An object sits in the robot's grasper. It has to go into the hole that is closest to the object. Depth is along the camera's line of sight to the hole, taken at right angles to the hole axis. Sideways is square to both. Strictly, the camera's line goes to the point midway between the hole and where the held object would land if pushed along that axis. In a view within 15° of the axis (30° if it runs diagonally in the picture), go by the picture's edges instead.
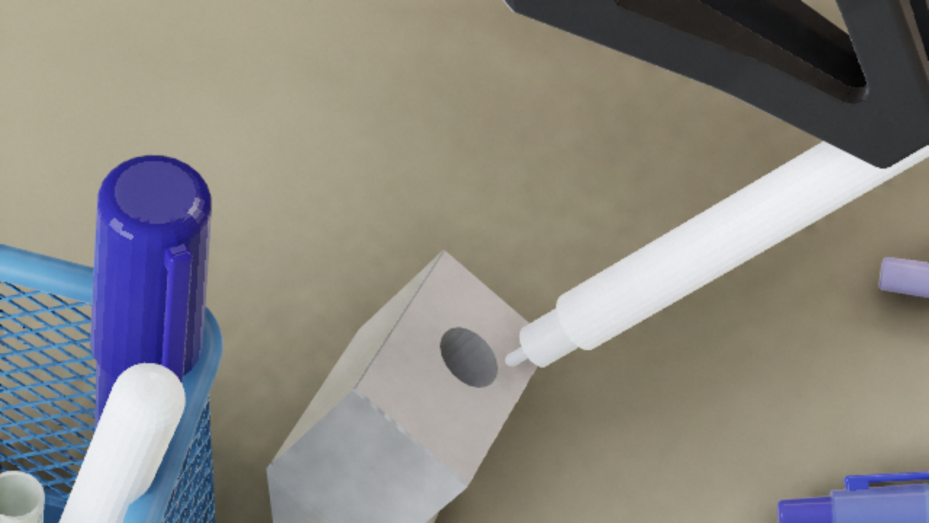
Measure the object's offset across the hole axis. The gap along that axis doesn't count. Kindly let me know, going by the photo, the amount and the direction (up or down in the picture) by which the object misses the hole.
Down, 5.6 mm
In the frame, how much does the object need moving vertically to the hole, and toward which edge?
5.6 mm, toward the top edge
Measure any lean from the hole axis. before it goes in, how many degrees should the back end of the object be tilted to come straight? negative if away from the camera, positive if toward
+10°
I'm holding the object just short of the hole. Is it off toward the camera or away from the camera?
It's off away from the camera.
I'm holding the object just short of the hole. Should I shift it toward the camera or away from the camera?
I should shift it toward the camera.
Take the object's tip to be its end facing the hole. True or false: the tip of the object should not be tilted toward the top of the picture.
True
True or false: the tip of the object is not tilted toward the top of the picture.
False
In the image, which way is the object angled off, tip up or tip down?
Tip up
